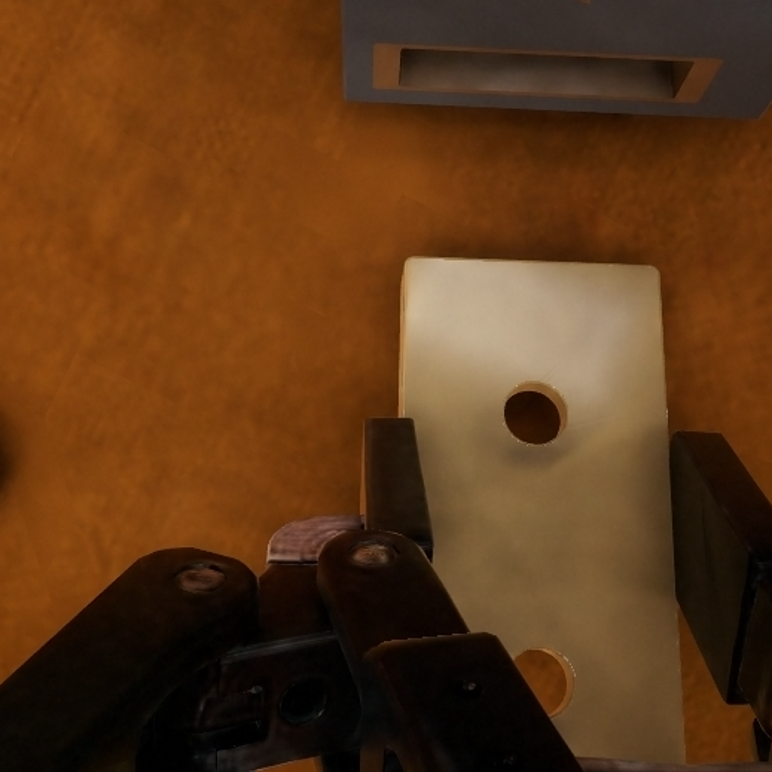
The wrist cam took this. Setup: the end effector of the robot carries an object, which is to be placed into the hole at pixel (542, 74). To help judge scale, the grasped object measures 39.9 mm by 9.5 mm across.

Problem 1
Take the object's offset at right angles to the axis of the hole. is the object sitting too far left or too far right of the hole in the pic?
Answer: too far left
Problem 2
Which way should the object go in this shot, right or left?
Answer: It should go right.
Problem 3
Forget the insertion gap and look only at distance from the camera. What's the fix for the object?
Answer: Move it toward the camera.
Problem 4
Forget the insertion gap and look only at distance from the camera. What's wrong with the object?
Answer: Too far from the camera.
